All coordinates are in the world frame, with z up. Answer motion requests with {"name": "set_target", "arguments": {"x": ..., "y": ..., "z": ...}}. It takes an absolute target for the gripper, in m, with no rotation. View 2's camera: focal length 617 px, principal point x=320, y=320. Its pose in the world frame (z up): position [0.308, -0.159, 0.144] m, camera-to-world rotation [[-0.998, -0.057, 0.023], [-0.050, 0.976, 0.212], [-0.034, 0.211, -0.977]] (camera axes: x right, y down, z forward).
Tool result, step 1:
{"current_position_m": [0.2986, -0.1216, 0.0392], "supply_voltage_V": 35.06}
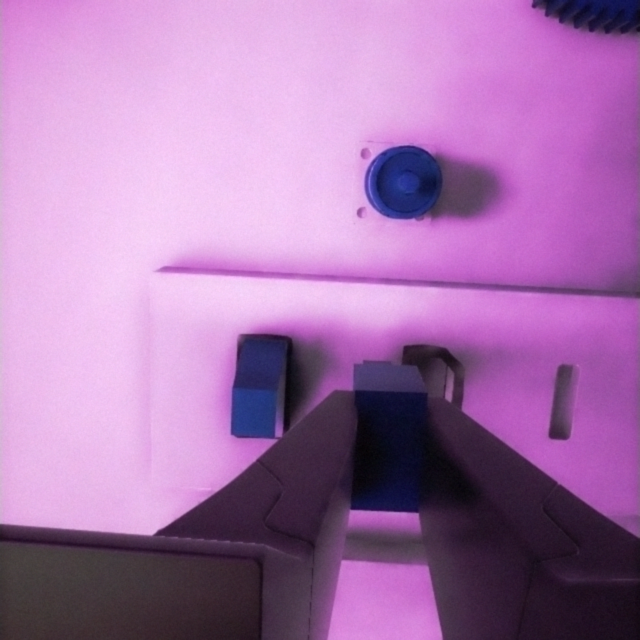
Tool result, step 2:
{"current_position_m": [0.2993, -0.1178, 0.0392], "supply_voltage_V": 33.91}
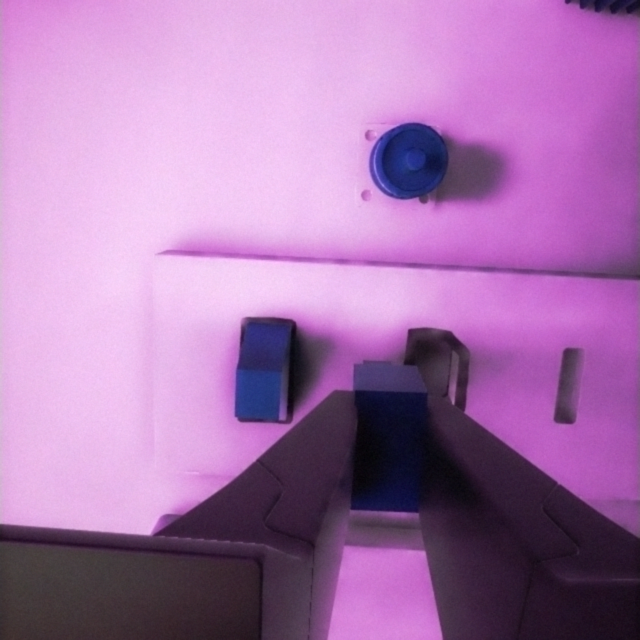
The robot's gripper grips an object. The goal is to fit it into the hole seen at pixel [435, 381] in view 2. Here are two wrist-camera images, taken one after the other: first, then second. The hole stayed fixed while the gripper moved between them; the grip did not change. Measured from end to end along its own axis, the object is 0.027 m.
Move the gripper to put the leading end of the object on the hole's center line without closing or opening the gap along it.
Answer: {"name": "set_target", "arguments": {"x": 0.2870, "y": -0.1200, "z": 0.0392}}
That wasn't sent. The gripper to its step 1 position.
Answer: {"name": "set_target", "arguments": {"x": 0.2986, "y": -0.1216, "z": 0.0392}}
